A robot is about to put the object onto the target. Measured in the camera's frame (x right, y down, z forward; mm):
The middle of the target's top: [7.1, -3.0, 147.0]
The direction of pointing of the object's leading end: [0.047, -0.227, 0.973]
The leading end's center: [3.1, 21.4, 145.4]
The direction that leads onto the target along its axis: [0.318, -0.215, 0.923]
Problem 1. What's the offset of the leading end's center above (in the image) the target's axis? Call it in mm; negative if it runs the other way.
-23

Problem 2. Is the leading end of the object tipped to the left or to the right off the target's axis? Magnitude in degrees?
left, 16°

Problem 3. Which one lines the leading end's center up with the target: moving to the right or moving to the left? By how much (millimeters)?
right, 2 mm
